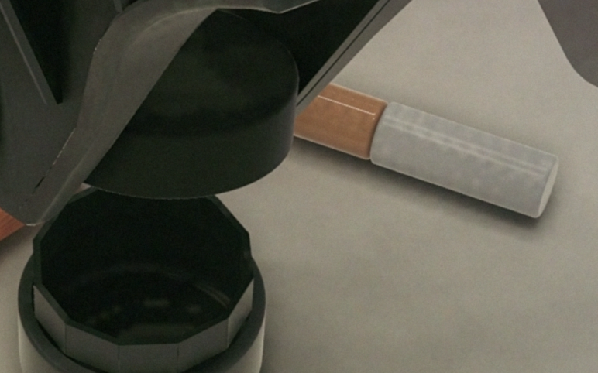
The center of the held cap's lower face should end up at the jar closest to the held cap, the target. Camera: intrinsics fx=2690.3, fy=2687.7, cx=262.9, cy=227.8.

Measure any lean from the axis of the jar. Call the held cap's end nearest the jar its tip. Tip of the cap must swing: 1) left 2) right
2
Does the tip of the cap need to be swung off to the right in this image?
Yes.
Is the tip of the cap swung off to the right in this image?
No.
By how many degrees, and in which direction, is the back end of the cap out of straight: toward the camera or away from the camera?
16°, away from the camera
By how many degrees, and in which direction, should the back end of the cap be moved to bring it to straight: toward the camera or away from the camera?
16°, toward the camera
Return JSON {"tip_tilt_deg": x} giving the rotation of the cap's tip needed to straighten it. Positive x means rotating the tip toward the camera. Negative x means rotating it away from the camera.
{"tip_tilt_deg": -16}
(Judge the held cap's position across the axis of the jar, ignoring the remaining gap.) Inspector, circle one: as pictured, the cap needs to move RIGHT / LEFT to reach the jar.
Left
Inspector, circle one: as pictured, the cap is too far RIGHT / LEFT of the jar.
Right
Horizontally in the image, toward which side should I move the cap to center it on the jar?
The left.
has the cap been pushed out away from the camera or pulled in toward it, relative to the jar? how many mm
pushed out away from the camera, 2.0 mm
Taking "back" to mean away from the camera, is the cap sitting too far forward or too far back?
too far back
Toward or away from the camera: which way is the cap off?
Away from the camera
